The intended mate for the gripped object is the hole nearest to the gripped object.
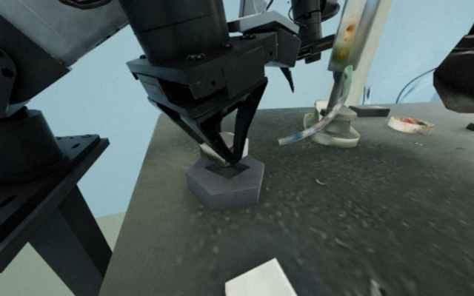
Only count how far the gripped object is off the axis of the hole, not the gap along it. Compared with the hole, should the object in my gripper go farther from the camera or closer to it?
It should go farther from the camera.
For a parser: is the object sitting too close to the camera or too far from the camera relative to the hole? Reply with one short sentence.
It is too close to the camera.
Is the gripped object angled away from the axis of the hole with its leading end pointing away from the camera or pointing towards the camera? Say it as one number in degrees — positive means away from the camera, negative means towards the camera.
+3
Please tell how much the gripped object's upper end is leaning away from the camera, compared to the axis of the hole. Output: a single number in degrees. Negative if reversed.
-3
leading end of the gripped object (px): x=224, y=155
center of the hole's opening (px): x=227, y=167
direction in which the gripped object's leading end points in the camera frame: [-0.02, 0.87, 0.49]
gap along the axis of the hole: 19.5 mm
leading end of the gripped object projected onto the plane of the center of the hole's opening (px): x=224, y=170
